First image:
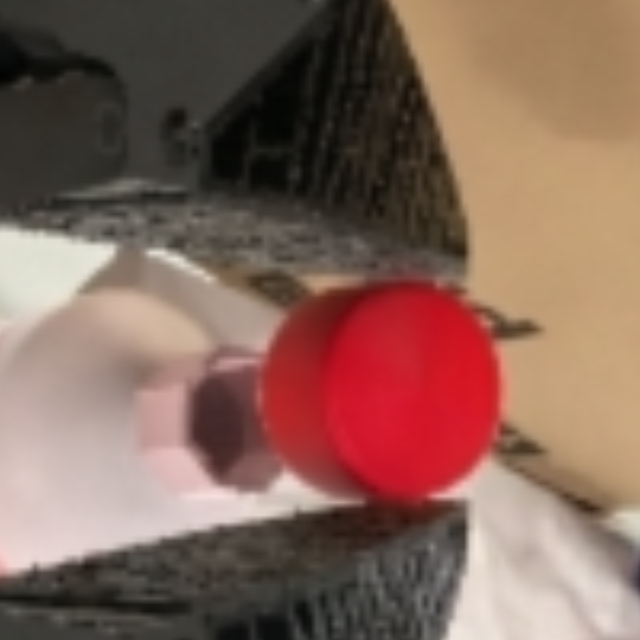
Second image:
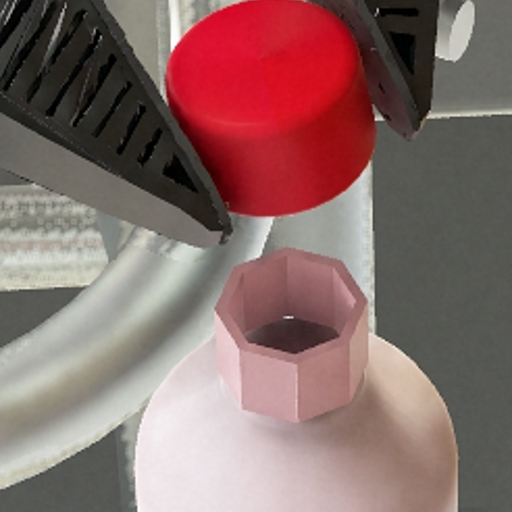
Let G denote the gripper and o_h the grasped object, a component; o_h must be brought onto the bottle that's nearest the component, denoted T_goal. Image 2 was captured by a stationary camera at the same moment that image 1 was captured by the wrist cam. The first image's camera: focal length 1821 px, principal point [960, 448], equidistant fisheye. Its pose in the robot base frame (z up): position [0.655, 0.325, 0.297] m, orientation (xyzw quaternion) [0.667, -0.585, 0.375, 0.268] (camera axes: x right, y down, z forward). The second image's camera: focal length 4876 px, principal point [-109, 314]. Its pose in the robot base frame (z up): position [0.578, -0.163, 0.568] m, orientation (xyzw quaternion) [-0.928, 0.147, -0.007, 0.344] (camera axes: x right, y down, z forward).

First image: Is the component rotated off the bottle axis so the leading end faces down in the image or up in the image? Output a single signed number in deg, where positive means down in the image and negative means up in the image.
-4
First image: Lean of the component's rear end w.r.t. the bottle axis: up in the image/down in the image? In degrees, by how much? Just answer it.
down, 4°
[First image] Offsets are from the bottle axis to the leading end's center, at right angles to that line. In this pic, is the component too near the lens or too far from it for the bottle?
Too near
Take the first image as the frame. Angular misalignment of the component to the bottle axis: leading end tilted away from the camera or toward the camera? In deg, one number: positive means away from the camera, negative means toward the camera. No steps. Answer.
6
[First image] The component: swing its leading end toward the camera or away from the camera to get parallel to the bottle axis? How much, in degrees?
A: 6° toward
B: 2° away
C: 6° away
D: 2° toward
A
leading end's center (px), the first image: [347, 393]
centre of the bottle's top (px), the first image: [244, 417]
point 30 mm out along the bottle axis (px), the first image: [386, 392]
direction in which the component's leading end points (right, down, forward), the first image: [-0.76, 0.00, 0.65]
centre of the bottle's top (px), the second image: [292, 304]
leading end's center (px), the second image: [278, 151]
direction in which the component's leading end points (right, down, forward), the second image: [0.20, 0.67, 0.72]
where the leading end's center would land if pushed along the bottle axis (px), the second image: [284, 290]
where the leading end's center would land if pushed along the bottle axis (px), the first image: [227, 415]
